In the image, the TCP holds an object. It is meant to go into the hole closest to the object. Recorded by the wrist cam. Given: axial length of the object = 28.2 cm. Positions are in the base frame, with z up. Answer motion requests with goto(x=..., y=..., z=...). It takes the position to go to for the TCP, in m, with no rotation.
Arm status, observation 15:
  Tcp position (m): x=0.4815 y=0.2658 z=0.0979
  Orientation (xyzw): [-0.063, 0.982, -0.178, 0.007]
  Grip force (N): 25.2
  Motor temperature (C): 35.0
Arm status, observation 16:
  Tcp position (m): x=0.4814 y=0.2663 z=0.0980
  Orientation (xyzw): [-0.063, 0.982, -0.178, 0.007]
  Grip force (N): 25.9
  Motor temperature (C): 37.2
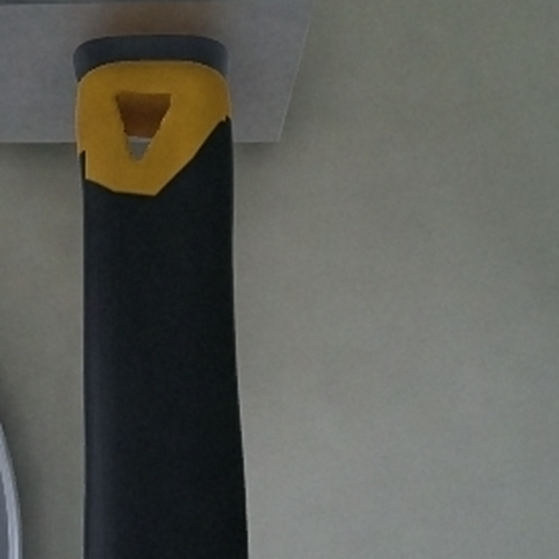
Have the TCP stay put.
goto(x=0.4814, y=0.2663, z=0.0980)
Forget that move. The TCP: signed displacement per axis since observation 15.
x=-0.0001 y=0.0005 z=0.0001
